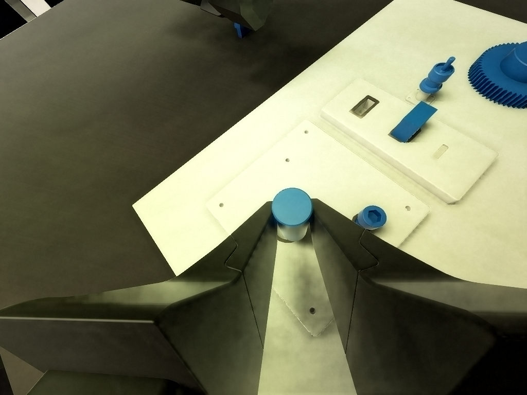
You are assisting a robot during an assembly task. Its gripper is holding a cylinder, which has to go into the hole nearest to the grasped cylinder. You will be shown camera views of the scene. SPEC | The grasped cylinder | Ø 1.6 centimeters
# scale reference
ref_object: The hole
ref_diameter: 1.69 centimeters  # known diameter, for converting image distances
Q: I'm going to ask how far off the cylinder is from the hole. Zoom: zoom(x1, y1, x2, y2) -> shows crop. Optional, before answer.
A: zoom(250, 170, 350, 270)
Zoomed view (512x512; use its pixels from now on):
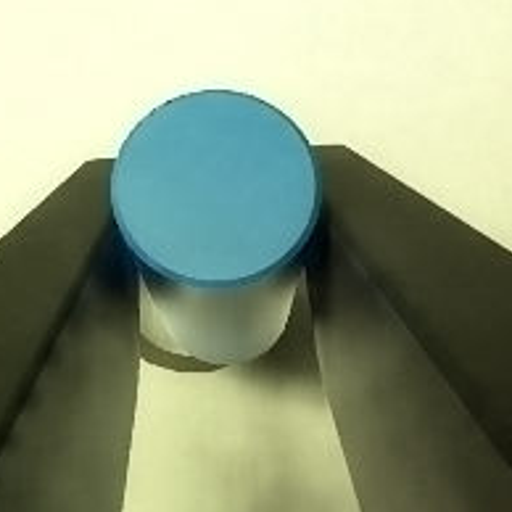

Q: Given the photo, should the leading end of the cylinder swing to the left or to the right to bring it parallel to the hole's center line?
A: Left

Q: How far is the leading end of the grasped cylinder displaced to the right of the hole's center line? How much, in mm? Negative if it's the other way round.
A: 4

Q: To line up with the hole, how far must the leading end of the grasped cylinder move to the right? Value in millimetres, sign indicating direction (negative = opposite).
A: -4

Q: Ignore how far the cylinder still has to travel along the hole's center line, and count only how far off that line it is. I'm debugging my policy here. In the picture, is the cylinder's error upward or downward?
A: Downward

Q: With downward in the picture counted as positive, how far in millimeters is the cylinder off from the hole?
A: +3 mm
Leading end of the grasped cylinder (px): (223, 299)
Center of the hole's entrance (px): (189, 290)
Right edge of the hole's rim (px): (254, 288)
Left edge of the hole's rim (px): (124, 291)
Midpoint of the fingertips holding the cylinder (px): (199, 202)
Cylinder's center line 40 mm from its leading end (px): (216, 214)
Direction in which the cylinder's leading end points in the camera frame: [0.17, 0.34, 0.93]
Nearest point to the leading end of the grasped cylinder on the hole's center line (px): (189, 279)
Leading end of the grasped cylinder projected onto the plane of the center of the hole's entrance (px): (221, 309)
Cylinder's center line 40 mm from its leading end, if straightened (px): (243, 215)
